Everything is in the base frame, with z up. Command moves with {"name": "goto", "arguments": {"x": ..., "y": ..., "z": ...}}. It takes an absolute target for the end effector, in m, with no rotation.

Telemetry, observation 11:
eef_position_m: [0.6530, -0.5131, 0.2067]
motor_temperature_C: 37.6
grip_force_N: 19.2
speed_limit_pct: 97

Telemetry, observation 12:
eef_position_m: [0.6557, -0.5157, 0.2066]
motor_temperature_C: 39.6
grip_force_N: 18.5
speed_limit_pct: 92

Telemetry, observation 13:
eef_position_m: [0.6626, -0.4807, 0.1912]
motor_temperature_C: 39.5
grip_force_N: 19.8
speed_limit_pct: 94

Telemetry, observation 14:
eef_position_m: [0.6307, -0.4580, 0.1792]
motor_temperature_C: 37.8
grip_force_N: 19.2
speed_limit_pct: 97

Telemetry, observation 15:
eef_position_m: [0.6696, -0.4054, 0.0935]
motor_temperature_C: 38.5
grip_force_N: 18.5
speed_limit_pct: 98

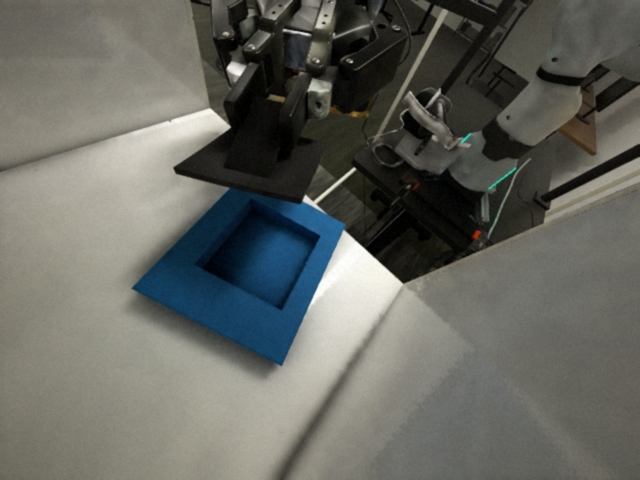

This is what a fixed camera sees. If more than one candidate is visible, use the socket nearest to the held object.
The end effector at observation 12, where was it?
[0.6557, -0.5157, 0.2066]
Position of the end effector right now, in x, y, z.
[0.6696, -0.4054, 0.0935]
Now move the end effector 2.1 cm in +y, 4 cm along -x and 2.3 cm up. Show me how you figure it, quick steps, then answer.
Now at [0.6696, -0.4054, 0.0935]
Move by [-0.0400, 0.0210, 0.0230]
x: 0.6696 - 0.0400 = 0.6296
y: -0.4054 + 0.0210 = -0.3844
z: 0.0935 + 0.0230 = 0.1165
Answer: {"name": "goto", "arguments": {"x": 0.6296, "y": -0.3844, "z": 0.1165}}
